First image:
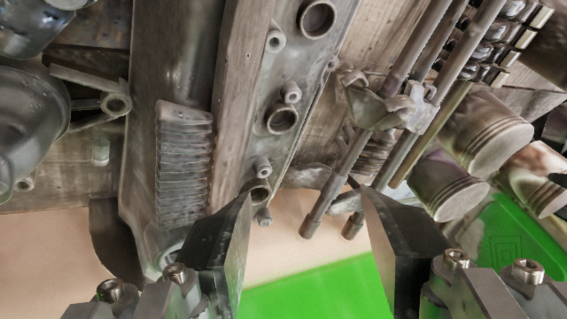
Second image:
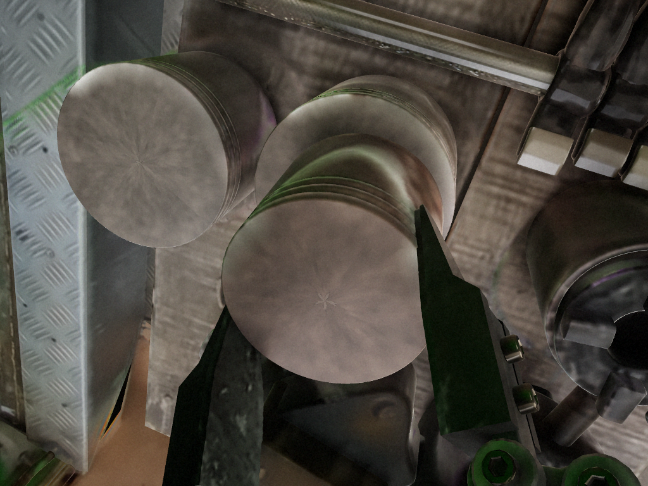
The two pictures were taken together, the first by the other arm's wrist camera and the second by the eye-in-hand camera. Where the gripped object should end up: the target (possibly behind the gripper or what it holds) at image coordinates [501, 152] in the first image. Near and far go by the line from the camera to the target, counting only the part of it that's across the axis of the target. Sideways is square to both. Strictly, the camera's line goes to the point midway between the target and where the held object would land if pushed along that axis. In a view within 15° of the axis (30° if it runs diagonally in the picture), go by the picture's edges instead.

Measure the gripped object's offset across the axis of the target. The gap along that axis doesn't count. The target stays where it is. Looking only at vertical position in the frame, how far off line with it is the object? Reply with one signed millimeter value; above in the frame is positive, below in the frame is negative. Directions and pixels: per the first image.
+4.2 mm
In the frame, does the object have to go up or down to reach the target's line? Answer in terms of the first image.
It has to go down in the frame.
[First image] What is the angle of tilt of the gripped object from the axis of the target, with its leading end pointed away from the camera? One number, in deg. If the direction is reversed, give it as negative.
-3
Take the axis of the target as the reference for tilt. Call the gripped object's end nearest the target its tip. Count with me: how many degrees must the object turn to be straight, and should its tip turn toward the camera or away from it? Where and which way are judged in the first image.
3 degrees, away from the camera.
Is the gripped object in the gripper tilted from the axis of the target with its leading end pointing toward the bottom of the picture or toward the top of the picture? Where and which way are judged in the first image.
down
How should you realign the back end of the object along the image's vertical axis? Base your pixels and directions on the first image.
Tilt it down
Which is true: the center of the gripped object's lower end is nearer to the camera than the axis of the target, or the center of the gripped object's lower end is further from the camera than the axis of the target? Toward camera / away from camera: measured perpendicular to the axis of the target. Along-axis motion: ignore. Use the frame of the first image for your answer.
nearer
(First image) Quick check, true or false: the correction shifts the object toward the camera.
False
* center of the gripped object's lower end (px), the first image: [517, 161]
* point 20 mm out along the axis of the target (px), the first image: [515, 165]
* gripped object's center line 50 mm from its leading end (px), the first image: [562, 197]
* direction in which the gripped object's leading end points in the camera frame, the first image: [-0.42, -0.66, 0.62]
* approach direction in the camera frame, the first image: [-0.34, -0.69, 0.63]
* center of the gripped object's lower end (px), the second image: [358, 214]
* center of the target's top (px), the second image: [350, 198]
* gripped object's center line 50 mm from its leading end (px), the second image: [326, 296]
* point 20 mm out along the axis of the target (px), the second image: [338, 217]
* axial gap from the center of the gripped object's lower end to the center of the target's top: 2.04 cm
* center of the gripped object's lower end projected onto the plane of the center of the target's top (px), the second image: [368, 195]
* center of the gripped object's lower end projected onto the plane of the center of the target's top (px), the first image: [502, 148]
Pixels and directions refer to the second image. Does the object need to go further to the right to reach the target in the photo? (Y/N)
N
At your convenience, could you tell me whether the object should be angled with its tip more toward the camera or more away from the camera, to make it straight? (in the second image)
Away
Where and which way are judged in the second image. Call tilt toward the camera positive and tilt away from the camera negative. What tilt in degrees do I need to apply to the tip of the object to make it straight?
-4°
